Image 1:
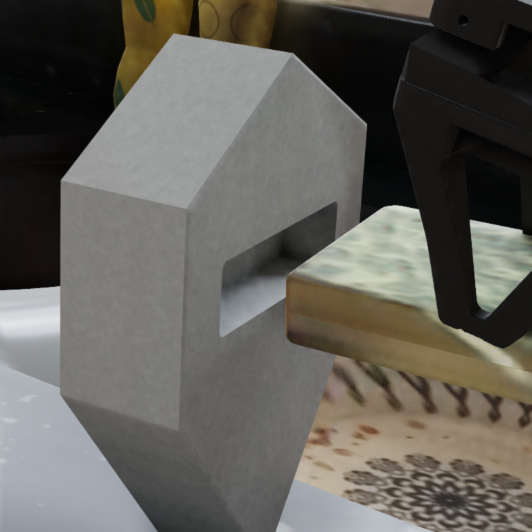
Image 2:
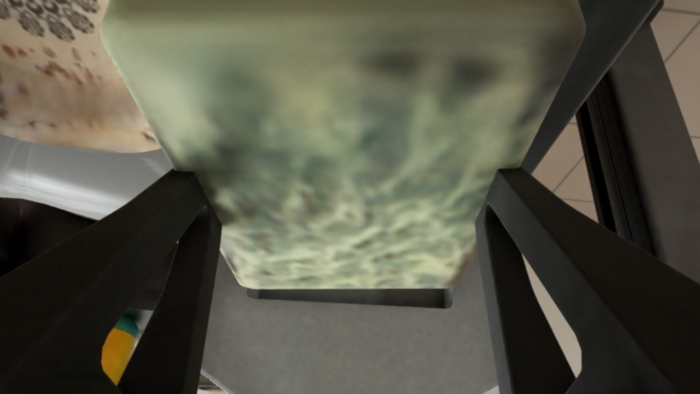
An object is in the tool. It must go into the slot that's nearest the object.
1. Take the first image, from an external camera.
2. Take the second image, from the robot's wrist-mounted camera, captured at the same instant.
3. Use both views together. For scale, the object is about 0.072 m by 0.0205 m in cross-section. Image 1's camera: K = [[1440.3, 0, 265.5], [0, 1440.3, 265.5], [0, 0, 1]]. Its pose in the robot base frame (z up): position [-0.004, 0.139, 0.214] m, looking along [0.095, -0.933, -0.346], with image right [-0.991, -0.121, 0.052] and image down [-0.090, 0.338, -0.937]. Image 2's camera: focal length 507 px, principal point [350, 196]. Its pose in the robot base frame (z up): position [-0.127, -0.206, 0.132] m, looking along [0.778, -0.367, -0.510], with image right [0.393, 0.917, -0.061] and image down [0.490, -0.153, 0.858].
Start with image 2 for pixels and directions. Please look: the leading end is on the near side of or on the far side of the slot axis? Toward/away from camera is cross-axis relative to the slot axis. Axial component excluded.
Near side

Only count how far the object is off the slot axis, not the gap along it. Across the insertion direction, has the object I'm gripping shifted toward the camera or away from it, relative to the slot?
It has shifted toward the camera.

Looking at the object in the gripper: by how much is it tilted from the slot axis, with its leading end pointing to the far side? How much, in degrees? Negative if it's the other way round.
1

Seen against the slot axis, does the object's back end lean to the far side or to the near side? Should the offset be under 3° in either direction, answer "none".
none

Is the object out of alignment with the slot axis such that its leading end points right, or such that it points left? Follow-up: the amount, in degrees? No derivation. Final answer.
Left, 1°

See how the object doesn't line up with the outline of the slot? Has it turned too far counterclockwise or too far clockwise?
counterclockwise

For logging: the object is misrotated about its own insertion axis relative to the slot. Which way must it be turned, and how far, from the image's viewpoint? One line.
clockwise 3 degrees
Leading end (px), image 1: [335, 267]
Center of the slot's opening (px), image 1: [282, 265]
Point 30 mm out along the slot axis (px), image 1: [369, 286]
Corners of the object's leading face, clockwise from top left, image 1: [282, 275], [384, 203], [382, 261], [281, 339]
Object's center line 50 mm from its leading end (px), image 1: [490, 302]
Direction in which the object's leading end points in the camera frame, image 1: [-0.87, -0.20, 0.45]
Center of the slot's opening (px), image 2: [350, 272]
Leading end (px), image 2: [350, 261]
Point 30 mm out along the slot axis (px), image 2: [347, 237]
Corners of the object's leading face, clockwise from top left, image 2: [252, 235], [448, 234], [453, 290], [246, 290]
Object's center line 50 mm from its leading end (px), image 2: [347, 184]
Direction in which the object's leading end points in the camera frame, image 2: [0.01, 0.50, 0.87]
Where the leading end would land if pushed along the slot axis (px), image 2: [351, 282]
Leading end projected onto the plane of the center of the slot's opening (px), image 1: [281, 255]

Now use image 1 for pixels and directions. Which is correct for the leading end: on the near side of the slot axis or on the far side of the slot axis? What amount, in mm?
Near side, 2.0 mm
